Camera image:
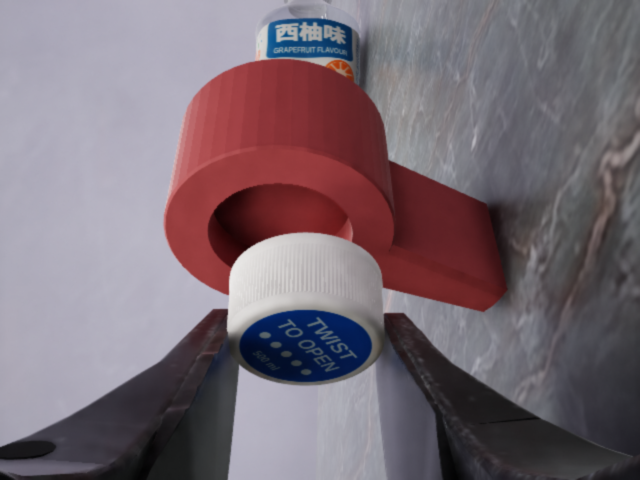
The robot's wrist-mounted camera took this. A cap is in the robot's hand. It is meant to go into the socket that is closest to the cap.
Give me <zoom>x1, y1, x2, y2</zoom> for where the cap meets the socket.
<zoom>210, 120, 520, 430</zoom>
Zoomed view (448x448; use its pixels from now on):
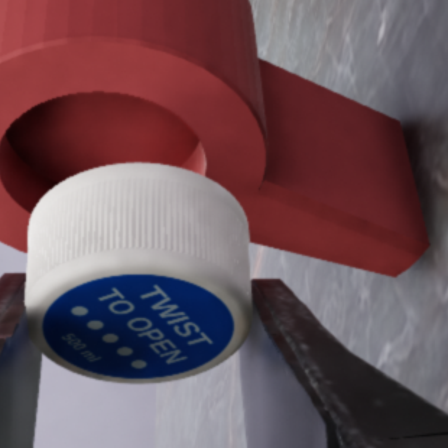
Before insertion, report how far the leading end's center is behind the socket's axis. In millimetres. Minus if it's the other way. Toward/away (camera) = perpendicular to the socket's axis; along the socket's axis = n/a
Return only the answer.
-3.1
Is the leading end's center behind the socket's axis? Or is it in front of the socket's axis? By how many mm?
in front, 3.1 mm
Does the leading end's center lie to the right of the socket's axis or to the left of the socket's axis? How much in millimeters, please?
right, 5.6 mm
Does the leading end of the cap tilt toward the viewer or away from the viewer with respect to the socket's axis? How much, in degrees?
toward, 1.1°
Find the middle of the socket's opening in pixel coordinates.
(101, 168)
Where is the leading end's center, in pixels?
(138, 234)
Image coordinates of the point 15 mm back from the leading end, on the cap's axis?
(138, 326)
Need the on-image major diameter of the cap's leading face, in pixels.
219 px
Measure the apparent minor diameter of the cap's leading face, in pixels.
135 px
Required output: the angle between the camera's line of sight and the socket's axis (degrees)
47.4°
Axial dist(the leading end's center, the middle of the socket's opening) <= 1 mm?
no
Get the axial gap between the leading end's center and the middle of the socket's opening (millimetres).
15.4 mm
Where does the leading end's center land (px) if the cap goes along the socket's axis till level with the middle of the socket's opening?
(139, 155)
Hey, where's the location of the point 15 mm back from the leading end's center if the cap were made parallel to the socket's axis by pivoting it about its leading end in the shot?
(138, 324)
